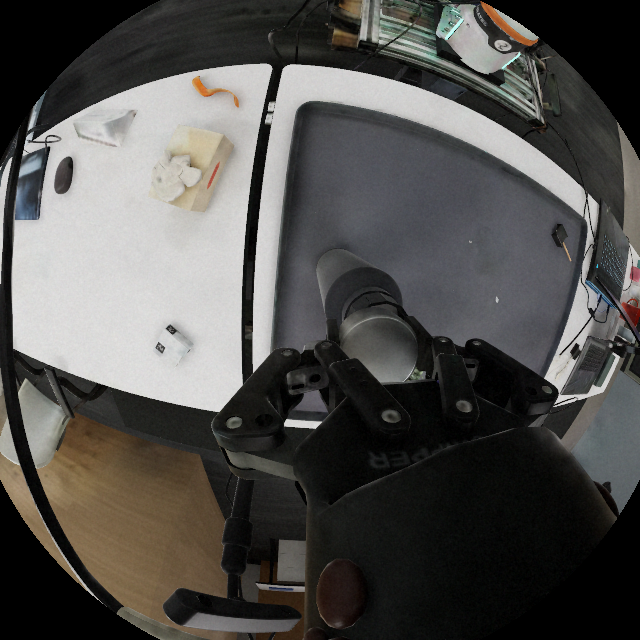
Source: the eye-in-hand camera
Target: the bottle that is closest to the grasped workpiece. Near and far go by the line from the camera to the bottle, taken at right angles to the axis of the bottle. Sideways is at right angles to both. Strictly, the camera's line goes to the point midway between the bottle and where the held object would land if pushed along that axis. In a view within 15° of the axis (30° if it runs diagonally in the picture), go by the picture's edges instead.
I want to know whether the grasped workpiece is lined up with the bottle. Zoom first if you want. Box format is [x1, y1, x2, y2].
[290, 260, 440, 410]
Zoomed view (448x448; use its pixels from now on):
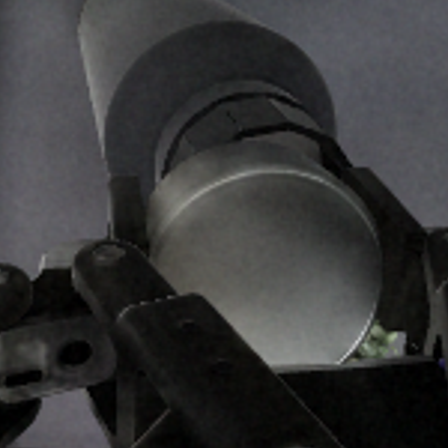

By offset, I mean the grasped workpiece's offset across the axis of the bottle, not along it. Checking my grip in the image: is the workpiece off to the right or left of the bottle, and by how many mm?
Left, 10 mm

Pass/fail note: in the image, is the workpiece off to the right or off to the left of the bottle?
Off to the left

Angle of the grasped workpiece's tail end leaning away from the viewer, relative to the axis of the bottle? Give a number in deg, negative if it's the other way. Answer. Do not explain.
-9

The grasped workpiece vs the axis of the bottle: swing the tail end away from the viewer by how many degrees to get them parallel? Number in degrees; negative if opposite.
9

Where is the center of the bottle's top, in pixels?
(274, 213)

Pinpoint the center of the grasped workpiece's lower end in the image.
(245, 252)

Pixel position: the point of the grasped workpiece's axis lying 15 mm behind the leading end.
(258, 275)

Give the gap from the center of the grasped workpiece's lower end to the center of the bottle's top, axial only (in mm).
9 mm

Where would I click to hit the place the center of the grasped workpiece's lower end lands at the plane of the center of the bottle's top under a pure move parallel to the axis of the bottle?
(236, 234)

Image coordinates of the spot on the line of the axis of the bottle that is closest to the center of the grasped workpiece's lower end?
(285, 229)
